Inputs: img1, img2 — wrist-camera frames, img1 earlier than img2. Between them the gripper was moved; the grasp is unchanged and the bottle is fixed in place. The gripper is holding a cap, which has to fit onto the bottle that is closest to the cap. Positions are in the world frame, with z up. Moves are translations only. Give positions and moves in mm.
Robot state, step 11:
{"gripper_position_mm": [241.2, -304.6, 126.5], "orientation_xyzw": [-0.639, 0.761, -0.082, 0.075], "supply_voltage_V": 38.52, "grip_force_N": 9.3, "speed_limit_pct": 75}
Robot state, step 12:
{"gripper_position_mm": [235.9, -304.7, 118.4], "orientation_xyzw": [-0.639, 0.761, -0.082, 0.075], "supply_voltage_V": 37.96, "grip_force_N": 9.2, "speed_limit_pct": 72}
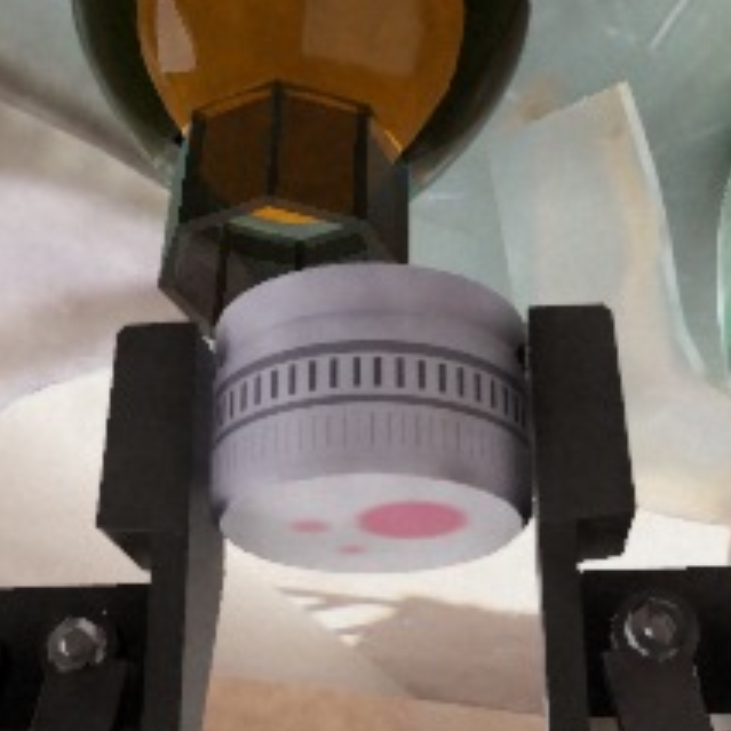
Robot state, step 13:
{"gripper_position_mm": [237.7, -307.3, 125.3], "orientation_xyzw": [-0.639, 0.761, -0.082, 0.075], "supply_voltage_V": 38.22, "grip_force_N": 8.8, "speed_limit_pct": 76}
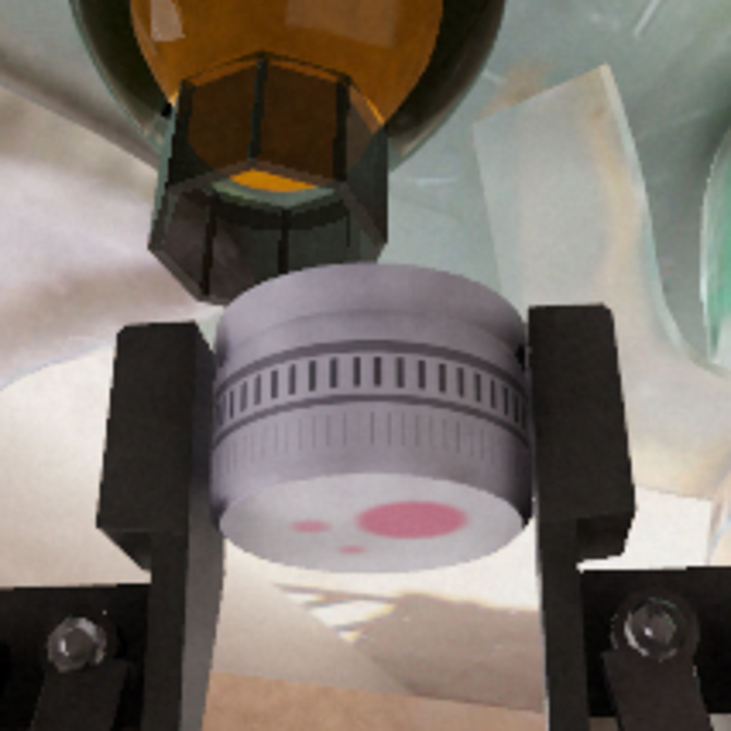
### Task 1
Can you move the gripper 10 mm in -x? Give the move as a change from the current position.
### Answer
[-10.0, 0.0, 0.0]
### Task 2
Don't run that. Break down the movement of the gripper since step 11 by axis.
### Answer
[-3.5, -2.7, -1.2]
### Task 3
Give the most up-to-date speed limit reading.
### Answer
76%
